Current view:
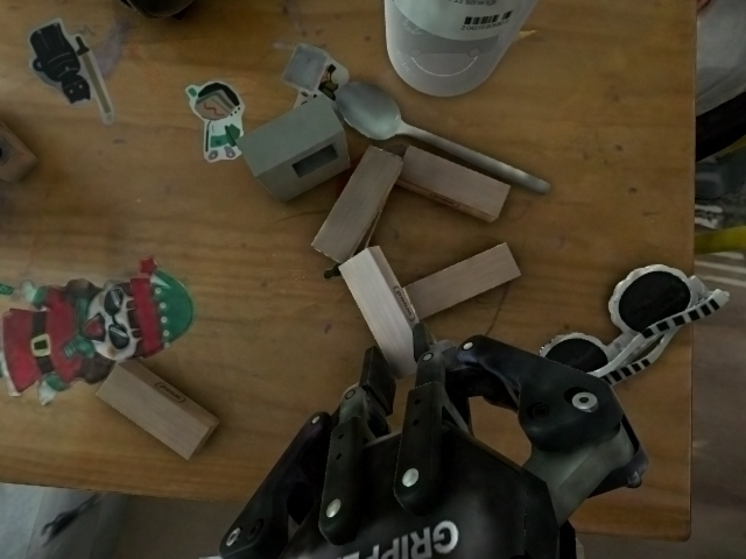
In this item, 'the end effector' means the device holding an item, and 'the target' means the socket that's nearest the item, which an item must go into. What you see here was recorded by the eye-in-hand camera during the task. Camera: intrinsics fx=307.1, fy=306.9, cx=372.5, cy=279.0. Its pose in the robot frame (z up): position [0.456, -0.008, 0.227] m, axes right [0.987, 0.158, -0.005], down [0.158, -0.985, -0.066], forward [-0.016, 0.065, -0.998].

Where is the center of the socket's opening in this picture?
(316,160)
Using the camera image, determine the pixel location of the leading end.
(358,256)
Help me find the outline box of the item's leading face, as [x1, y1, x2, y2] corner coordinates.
[337, 245, 379, 266]
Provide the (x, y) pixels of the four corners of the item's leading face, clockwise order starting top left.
(337,266), (367,247), (379,245), (350,263)
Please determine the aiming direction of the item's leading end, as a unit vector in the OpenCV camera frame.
[-0.47, -0.88, 0.08]
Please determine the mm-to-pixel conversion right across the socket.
1.6
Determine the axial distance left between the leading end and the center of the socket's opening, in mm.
65.9 mm
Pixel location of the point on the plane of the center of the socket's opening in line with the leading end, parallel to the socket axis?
(307,163)
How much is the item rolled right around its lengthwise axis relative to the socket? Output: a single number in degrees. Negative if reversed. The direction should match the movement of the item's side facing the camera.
-31
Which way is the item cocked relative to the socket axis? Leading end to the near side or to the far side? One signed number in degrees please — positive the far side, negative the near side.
+1
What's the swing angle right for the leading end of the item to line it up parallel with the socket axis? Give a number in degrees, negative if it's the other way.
-1
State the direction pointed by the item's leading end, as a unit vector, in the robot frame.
[-0.60, 0.80, -0.01]
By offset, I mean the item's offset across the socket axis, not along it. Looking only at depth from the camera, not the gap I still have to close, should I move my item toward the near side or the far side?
Toward the far side.
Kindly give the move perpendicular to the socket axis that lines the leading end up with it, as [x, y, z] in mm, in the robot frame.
[4.6, 3.5, -2.9]
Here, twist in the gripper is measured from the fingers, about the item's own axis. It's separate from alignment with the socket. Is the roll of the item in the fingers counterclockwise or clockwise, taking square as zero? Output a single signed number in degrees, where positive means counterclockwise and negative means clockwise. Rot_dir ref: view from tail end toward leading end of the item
+15
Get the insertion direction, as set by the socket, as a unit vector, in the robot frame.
[-0.61, 0.79, 0.00]
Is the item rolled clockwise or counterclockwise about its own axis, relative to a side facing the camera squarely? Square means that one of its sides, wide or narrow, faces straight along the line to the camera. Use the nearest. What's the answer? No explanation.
counterclockwise
